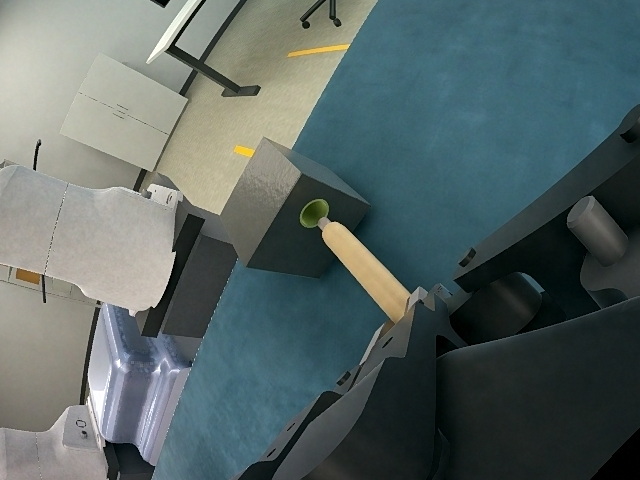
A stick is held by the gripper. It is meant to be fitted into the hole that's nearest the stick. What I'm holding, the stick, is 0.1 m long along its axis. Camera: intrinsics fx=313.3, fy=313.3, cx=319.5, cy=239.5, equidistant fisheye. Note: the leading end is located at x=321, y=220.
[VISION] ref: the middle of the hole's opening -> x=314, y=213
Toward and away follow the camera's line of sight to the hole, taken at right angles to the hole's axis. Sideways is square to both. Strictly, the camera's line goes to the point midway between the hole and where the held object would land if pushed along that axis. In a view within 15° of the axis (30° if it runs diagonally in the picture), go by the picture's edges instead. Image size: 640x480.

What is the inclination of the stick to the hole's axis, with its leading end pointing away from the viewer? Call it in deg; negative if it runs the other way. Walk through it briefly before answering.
Leading end at x=321, y=220
50 mm back along its center line: x=384, y=289
If it were straight, that would be at x=381, y=288
The difference has a component of 3.4 px away from the viewer
At about 1.02 px/mm, that's 3.4 / 1.02 = 3.3 mm
Its rear end leans asin(3.3 / 50) = 4° that way, so its leading end points toward the viewer
Answer: -4
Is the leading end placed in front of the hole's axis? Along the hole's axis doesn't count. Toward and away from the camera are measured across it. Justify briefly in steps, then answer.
Leading end at x=321, y=220, hole at x=314, y=213
Gap along the axis ≈ 9.4 mm
Pushed straight in, it lands at x=312, y=211
Its miss has a component of 3.2 px toward the viewer
Scale that way ≈ 1.32 px/mm
Offset = 3.2 / 1.32 = 2.4 mm
Answer: yes
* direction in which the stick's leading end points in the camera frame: [-0.53, -0.61, 0.59]
